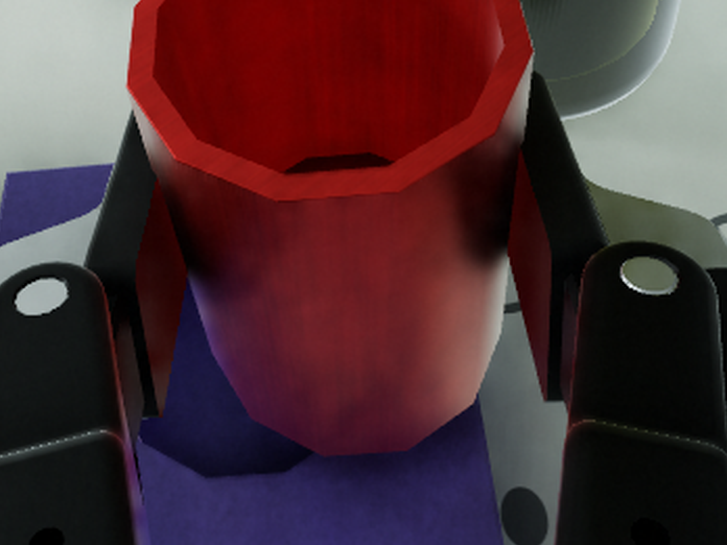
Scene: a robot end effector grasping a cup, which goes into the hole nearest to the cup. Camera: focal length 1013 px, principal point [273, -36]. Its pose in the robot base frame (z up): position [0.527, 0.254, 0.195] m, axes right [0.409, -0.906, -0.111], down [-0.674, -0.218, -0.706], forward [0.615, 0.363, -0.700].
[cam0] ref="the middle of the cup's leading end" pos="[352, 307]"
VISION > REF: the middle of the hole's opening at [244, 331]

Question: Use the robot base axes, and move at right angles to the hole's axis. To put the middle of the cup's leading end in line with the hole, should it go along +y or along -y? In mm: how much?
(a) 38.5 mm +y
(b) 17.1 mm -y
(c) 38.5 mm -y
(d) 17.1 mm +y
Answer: d
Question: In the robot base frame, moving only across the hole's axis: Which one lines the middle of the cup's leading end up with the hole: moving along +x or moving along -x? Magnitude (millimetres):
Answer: 6.4 mm -x
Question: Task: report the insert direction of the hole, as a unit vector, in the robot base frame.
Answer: [0.00, 0.00, -1.00]
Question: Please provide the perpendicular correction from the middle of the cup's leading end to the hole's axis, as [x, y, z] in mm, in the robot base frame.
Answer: [-6.4, 17.1, 0.0]
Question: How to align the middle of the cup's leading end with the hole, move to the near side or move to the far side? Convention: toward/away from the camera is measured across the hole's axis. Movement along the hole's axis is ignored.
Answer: Far side
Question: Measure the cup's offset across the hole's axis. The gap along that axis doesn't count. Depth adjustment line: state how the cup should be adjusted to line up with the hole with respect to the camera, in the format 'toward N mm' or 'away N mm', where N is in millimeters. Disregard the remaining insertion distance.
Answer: away 4.4 mm
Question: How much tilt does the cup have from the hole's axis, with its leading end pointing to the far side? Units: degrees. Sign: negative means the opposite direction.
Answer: 0
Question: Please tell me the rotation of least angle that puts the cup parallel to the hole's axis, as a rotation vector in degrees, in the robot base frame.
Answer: [0, -1, 0]
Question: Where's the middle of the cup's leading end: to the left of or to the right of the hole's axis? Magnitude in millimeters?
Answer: 17.7 mm right
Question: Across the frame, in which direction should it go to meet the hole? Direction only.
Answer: left
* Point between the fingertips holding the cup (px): [339, 130]
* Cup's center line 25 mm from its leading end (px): [343, 222]
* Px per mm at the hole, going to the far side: 5.8
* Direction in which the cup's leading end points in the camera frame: [0.10, 0.71, 0.70]
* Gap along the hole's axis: 8.8 mm
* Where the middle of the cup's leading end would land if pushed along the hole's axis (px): [355, 333]
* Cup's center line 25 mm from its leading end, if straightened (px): [342, 223]
